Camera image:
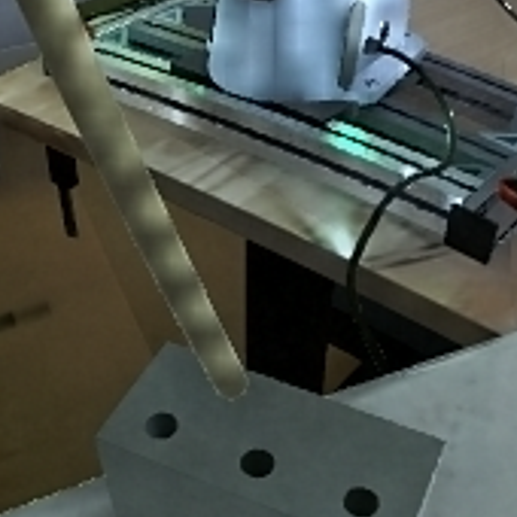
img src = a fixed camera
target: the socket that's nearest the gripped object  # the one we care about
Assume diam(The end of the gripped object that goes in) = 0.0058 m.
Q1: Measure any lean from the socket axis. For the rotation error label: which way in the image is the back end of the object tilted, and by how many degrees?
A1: Left, 18°
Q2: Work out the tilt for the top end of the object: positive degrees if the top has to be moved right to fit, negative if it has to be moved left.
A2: +18°
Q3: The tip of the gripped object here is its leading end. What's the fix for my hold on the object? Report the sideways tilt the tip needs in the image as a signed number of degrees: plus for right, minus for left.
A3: -18°
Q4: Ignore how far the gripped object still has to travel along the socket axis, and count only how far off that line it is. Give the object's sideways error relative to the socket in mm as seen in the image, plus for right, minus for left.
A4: -4.1 mm
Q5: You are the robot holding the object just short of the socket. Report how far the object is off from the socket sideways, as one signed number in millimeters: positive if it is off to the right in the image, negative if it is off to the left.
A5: -4.1 mm
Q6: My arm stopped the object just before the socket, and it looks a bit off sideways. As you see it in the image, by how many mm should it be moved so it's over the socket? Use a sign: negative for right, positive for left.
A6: -4.1 mm
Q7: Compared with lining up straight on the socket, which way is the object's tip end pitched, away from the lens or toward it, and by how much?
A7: Away from the lens, 4°
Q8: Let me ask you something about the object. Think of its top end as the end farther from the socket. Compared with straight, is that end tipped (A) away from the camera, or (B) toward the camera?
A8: B
